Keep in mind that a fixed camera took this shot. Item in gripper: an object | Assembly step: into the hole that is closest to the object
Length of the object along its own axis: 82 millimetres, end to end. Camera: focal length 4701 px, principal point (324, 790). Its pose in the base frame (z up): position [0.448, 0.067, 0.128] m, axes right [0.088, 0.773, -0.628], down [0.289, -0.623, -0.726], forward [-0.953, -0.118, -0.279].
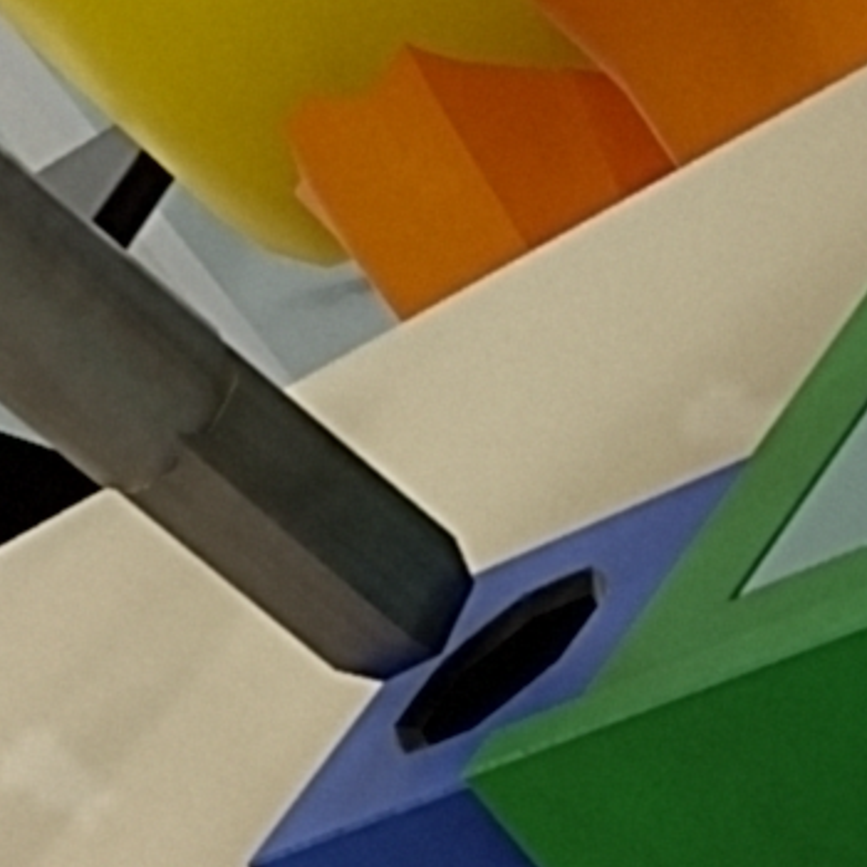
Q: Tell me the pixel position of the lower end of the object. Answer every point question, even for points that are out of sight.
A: (431, 633)

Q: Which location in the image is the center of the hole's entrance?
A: (499, 659)

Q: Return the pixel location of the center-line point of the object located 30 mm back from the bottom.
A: (57, 322)

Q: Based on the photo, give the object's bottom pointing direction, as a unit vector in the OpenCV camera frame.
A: [0.73, 0.59, 0.34]

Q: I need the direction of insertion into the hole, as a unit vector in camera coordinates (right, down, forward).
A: [0.63, 0.73, 0.28]

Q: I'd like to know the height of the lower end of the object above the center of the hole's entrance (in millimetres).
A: 2 mm

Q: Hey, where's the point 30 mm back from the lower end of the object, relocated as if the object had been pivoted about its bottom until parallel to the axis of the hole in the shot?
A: (112, 256)

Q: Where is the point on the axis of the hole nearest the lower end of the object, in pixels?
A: (473, 628)

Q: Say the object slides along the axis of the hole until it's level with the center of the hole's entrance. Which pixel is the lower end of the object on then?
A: (456, 664)

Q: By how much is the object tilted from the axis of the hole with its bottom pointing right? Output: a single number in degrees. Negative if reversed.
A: 9.3

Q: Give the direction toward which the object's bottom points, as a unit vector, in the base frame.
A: [-0.08, 0.16, -0.98]

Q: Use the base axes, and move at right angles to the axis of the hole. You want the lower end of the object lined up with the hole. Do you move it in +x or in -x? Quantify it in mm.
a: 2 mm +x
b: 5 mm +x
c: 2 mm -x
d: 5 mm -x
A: b

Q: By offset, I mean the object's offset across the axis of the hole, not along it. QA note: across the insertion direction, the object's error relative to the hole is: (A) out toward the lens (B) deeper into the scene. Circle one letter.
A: B

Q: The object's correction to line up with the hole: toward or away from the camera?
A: Toward

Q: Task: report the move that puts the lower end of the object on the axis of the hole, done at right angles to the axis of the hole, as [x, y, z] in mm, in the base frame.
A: [5.0, 2.5, 0.0]

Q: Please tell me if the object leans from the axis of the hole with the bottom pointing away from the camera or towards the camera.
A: Away
